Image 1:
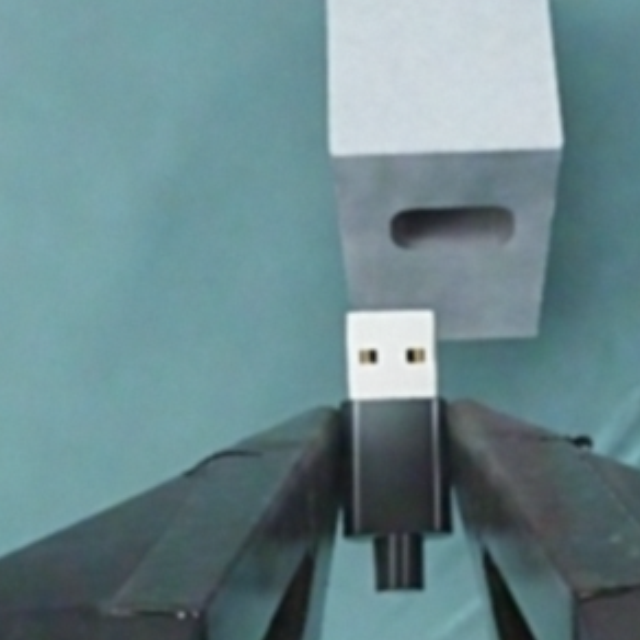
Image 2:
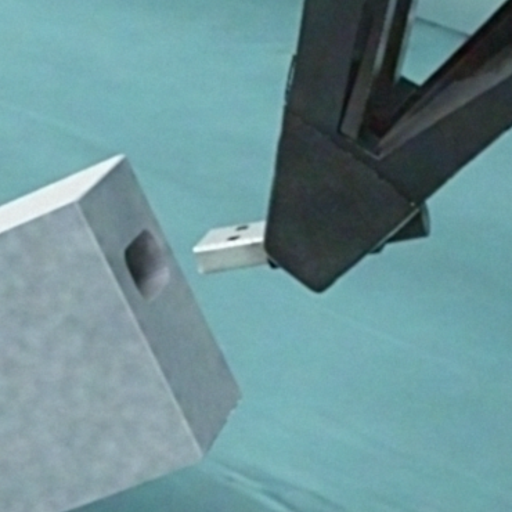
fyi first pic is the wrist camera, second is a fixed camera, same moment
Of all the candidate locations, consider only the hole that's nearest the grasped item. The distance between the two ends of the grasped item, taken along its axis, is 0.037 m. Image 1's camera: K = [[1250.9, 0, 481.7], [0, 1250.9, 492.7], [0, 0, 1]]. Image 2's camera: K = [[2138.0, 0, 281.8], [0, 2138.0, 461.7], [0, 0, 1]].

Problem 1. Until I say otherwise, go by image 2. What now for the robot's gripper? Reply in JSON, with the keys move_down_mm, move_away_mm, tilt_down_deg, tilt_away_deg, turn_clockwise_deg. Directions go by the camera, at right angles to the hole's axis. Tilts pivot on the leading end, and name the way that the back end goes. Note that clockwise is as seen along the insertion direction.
{"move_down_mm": -1.6, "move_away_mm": 8.9, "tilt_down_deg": -13, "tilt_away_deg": -2, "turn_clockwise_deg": 0}
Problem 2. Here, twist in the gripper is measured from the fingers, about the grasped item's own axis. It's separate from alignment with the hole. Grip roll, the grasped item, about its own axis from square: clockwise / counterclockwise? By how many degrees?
clockwise, 1.5 degrees
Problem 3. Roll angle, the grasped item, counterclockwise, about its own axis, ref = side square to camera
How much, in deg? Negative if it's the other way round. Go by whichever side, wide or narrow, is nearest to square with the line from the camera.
+13.5
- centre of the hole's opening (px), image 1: (452, 229)
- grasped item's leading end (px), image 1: (390, 317)
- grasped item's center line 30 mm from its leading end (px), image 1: (398, 539)
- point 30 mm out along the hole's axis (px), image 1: (464, 422)
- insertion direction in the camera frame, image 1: [-0.06, -0.92, 0.39]
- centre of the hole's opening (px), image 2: (147, 265)
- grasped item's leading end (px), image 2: (205, 252)
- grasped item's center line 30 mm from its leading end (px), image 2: (383, 223)
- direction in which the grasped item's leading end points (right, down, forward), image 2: [-0.95, 0.12, 0.28]
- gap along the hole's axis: 13.9 mm
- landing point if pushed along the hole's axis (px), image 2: (133, 281)
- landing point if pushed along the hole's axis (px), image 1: (387, 231)
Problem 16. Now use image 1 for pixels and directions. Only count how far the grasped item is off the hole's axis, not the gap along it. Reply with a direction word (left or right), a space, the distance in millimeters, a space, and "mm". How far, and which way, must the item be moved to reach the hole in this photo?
right 9.0 mm
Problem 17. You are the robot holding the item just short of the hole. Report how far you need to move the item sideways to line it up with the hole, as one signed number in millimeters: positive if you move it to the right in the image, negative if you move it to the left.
+9.0 mm
